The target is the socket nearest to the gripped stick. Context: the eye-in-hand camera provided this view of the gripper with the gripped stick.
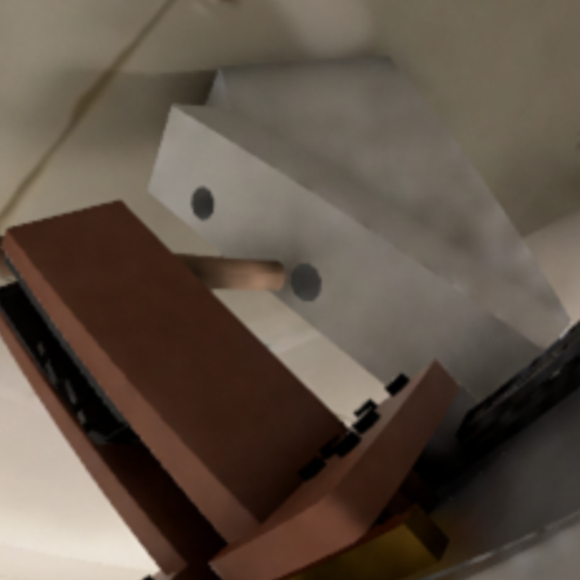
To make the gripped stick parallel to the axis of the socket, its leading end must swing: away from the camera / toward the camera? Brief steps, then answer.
If it were straight, the gripped stick would be seen about 41° from end-on
It's seen about 50° from end-on
Its tail end leans 50 - 41 = 9° away from the camera, so its leading end points toward the camera
Answer: away
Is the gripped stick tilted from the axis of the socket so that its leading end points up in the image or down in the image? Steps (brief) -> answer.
Leading end at (276, 275)
20 mm back along its center line: (205, 270)
If it were straight, that would be at (216, 288)
The difference has a component of 20.2 px up in the image
At about 4.63 px/mm, that's 20.2 / 4.63 = 4.4 mm
Its tail end leans asin(4.4 / 20) = 13° that way, so its leading end points down in the image
Answer: down
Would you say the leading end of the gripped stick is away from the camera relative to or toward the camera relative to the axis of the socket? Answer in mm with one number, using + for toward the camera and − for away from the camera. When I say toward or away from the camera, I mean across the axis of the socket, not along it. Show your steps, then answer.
Leading end at (276, 275), socket at (305, 282)
Gap along the axis ≈ 2.8 mm
Pushed straight in, it lands at (283, 273)
Its miss has a component of 19.6 px away from the camera
Scale that way ≈ 3.26 px/mm
Offset = 19.6 / 3.26 = 6.0 mm
Answer: -6.0
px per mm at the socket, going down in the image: 4.3
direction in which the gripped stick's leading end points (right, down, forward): [0.85, 0.10, 0.52]
